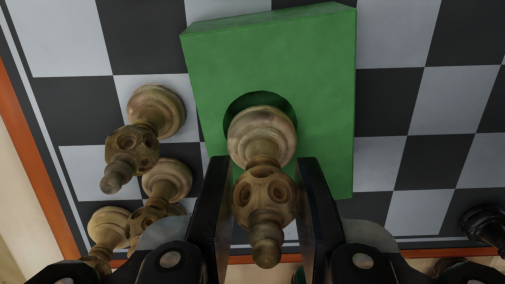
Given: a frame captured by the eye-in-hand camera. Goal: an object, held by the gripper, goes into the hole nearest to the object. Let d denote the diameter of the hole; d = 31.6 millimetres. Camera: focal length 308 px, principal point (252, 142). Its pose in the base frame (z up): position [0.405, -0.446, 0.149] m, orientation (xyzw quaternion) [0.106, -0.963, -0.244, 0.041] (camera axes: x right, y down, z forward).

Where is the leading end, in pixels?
(261, 134)
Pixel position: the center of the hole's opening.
(260, 126)
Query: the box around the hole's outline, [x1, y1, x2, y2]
[222, 90, 297, 157]
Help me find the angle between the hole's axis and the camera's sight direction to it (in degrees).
26 deg
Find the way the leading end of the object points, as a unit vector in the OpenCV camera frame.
[-0.01, -0.48, 0.88]
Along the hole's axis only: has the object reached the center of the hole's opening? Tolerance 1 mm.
yes
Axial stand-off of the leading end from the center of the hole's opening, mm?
0 mm
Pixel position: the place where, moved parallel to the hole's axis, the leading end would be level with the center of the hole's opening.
(261, 134)
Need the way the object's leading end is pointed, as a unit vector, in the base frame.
[-0.02, -0.01, -1.00]
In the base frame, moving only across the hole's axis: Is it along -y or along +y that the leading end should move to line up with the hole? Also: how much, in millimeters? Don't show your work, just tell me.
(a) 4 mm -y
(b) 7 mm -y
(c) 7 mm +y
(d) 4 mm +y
a
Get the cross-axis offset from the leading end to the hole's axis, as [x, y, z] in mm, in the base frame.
[1.5, -3.6, 0.0]
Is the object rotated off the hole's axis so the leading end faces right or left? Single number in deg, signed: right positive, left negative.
1
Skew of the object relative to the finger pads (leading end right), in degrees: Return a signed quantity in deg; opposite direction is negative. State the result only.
-1
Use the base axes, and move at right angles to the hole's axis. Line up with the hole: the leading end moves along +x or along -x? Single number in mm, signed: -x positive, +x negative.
-1
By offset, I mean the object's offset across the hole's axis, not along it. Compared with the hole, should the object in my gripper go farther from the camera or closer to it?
It should go closer to the camera.
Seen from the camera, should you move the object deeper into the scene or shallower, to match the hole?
Shallower
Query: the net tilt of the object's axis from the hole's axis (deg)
1 deg
